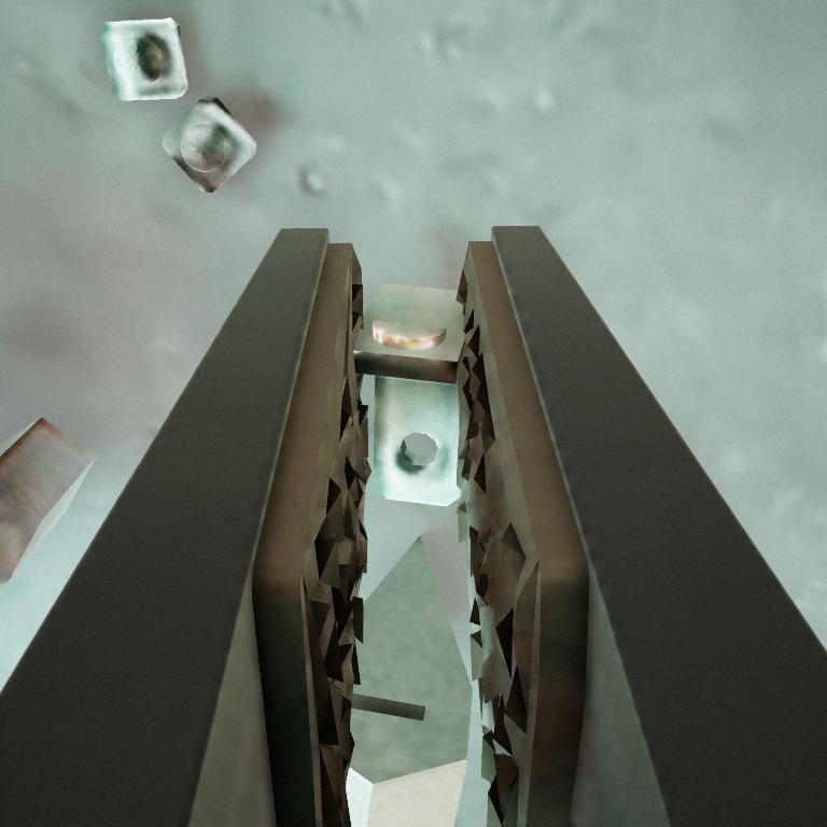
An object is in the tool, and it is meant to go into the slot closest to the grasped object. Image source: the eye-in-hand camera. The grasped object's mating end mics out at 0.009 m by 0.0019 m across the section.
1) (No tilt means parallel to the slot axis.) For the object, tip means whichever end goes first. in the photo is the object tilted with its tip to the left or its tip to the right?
right
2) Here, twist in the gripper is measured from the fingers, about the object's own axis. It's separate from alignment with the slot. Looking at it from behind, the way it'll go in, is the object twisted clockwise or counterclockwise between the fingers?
clockwise
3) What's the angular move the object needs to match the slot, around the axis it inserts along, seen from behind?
3 degrees counterclockwise
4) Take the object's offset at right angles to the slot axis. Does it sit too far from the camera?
No.
